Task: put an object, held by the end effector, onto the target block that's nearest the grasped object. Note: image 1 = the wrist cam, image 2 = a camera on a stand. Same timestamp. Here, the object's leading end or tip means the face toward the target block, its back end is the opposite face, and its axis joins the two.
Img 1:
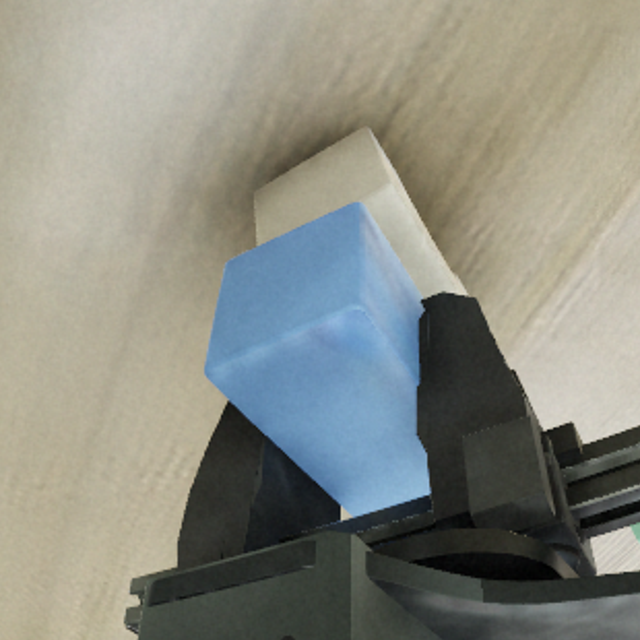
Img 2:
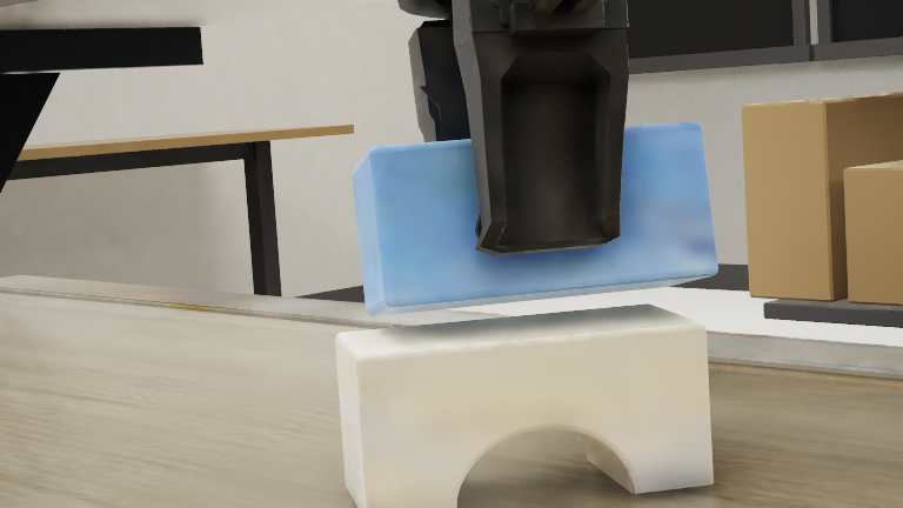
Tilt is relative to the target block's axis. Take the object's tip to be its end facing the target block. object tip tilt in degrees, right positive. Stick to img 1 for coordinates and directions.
10
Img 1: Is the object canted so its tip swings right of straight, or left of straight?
Right
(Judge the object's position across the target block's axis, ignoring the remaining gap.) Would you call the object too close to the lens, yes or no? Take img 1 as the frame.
Yes
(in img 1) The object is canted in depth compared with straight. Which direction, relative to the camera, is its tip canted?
Toward the camera
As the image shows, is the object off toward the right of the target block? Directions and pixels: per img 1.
No
